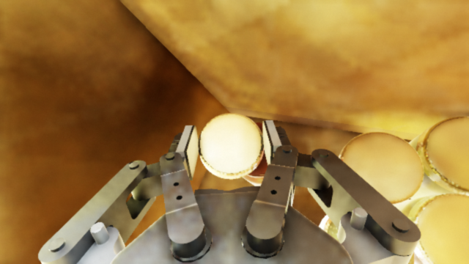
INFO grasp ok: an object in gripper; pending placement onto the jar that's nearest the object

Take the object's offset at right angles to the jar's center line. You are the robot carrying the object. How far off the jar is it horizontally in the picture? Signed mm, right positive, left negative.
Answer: -17.9 mm

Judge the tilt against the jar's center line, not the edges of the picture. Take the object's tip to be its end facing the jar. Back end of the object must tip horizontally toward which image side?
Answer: Left

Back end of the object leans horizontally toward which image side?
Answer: Right

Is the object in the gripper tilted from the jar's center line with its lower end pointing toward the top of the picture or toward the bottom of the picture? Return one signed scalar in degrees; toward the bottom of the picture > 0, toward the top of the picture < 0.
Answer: 0
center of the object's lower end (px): [231, 146]
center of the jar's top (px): [255, 147]
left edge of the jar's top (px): [229, 149]
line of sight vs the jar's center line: 20 deg
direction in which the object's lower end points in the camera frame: [0.04, 0.35, 0.93]
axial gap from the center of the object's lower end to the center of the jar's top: 8.4 mm
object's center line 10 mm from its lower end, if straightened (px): [227, 142]
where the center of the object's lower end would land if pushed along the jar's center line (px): [234, 149]
